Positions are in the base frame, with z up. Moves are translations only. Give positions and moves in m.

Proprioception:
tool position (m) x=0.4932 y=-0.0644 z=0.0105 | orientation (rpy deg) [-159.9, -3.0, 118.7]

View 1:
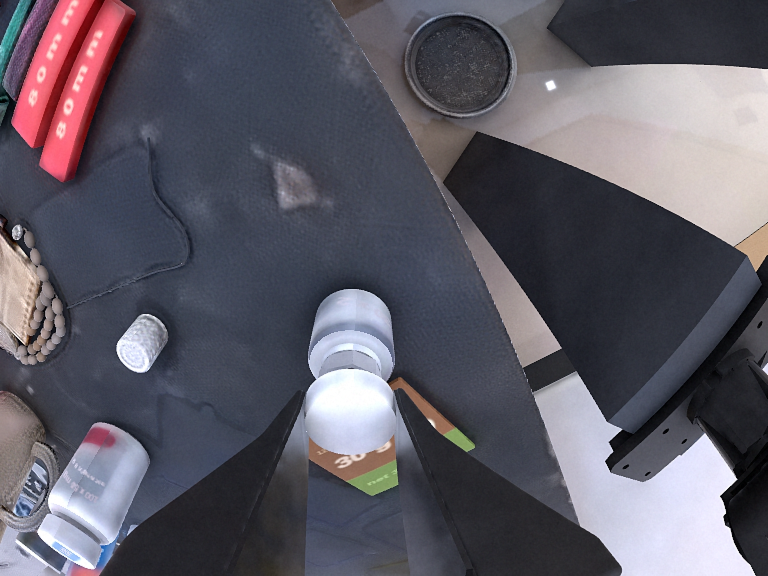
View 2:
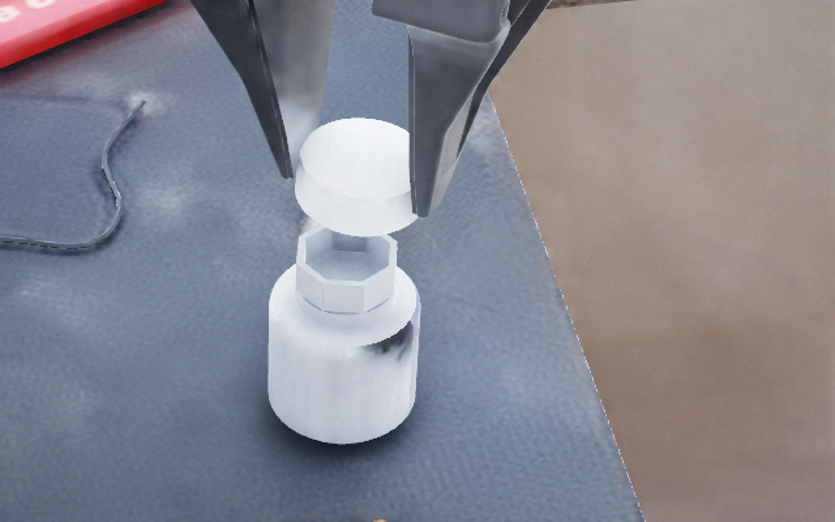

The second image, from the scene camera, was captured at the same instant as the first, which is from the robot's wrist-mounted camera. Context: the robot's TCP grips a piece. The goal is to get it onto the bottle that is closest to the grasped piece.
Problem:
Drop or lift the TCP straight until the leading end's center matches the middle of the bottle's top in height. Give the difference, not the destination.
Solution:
x=0.0000 y=0.0000 z=-0.0107
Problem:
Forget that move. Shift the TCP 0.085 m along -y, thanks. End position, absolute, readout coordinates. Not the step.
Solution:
x=0.4932 y=-0.1494 z=0.0105
